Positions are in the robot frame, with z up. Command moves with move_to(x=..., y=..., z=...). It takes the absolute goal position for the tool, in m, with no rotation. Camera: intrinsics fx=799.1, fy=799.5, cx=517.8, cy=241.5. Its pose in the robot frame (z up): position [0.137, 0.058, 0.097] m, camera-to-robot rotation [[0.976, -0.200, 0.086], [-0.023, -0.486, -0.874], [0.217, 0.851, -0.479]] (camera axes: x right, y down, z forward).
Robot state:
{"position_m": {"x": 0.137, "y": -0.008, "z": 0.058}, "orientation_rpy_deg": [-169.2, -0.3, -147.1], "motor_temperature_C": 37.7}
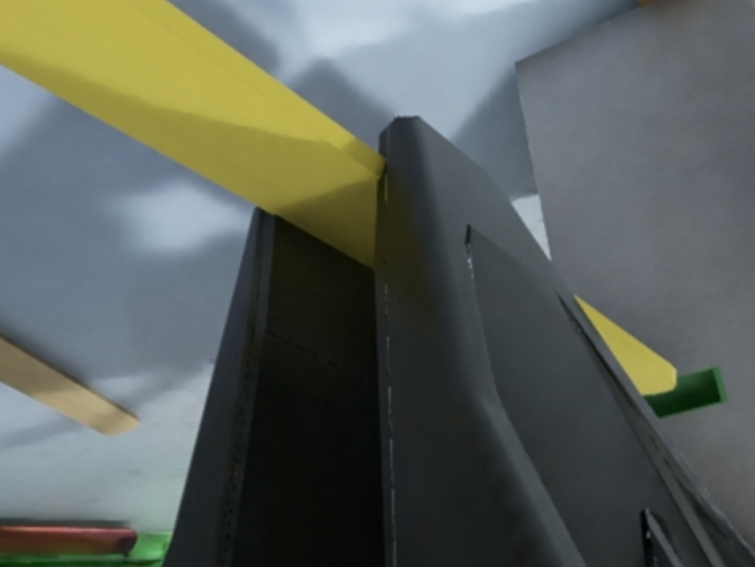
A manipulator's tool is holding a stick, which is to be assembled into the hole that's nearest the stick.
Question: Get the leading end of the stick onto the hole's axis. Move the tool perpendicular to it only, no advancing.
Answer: move_to(x=0.137, y=-0.008, z=0.058)
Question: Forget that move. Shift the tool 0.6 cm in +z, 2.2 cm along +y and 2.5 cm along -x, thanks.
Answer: move_to(x=0.112, y=0.014, z=0.064)
